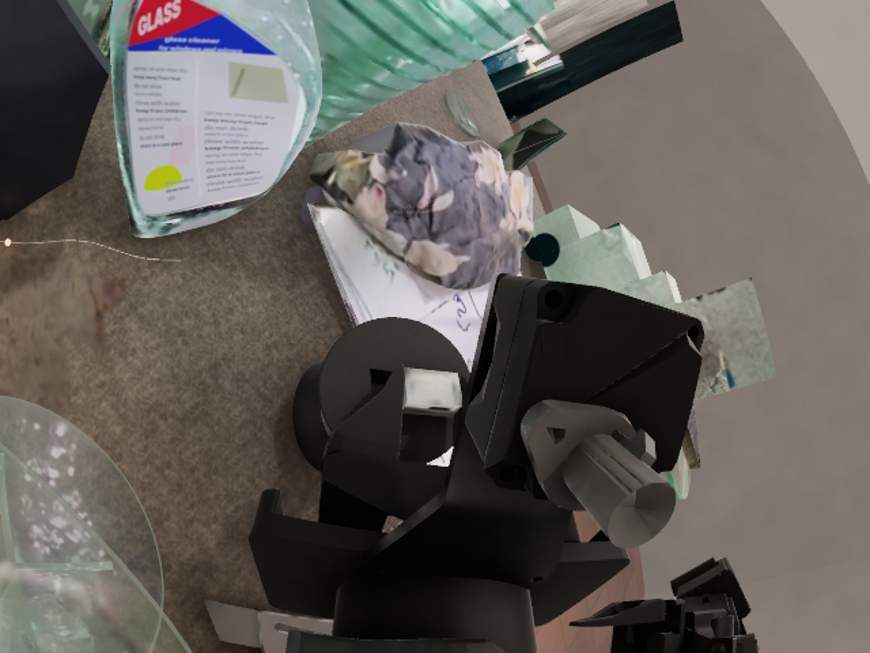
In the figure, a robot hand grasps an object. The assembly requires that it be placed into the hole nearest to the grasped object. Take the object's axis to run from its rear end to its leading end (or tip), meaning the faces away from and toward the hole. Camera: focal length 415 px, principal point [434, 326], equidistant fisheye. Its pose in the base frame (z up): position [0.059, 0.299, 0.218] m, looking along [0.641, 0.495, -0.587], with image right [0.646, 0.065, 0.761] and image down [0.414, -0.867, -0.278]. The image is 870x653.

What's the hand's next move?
Tilt the object's rear end 5 degrees down in the image, pivoting on its leading end. Move the object 12.3 mm left and 6.5 mm up in the image. Then guide it straight in.
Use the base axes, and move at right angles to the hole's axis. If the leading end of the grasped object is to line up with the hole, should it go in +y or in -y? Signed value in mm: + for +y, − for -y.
5.4
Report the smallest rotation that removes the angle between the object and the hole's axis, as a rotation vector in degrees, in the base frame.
[4, 1, 3]
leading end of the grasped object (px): [426, 399]
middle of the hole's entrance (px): [398, 388]
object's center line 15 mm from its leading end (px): [432, 388]
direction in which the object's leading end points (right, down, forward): [-0.22, 0.48, 0.85]
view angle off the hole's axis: 18 degrees
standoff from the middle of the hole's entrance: 7.3 mm
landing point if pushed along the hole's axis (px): [422, 403]
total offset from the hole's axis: 13.9 mm
